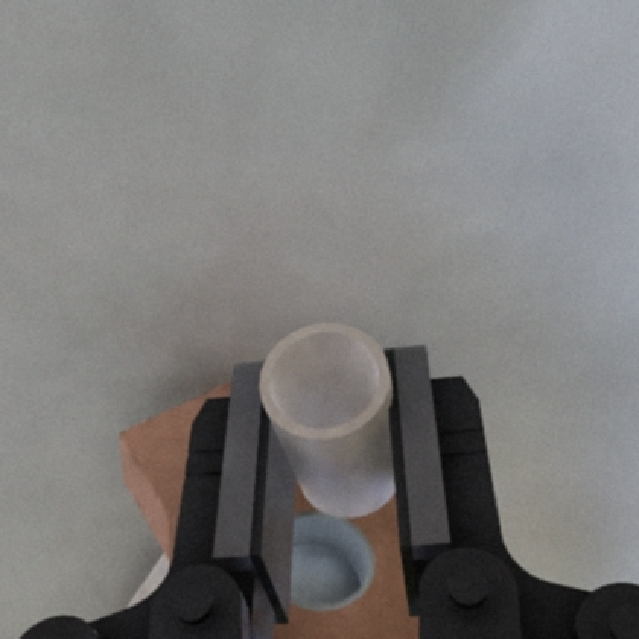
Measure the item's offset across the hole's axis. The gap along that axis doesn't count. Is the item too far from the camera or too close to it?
Too far from the camera, by 4 mm.
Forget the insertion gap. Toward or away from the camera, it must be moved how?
Toward the camera
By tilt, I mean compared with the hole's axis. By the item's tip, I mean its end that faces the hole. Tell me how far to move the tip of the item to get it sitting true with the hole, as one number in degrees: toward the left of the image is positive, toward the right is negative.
11°
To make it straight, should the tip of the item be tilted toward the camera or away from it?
The tip should be tilted 18° toward the camera.
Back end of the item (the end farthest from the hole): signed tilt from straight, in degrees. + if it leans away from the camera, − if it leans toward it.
-18°
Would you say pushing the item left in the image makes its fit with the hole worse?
No
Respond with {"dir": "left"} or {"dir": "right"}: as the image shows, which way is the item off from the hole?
{"dir": "right"}
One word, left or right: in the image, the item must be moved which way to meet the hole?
left
